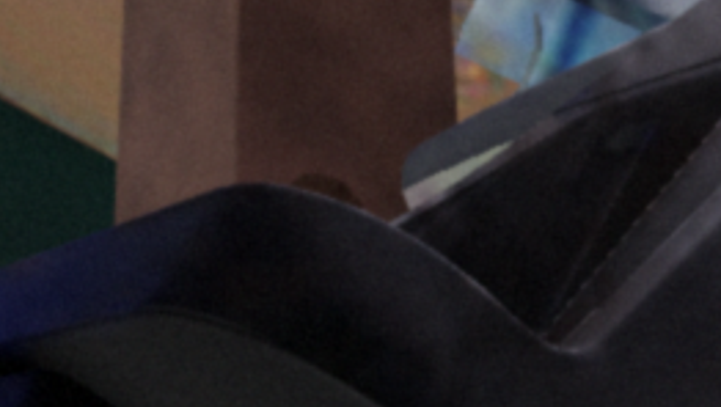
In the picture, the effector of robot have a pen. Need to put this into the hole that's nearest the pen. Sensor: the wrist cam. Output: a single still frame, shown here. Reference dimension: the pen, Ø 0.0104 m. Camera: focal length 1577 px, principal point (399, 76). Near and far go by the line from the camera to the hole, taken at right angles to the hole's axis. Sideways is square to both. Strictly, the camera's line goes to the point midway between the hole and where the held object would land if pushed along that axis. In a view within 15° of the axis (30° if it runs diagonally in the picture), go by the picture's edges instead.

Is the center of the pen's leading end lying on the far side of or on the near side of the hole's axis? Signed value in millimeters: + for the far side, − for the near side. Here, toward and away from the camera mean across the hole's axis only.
0

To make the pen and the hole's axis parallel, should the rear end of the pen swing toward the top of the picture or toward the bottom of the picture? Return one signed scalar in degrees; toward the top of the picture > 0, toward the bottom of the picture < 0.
3
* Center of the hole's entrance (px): (324, 224)
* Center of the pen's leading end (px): (433, 191)
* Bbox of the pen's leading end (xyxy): [394, 145, 471, 238]
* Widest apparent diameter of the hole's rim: 108 px
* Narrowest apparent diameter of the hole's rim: 86 px
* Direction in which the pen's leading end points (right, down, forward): [-0.58, 0.31, 0.75]
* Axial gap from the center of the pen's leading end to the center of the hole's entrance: 18 mm
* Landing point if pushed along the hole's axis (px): (338, 243)
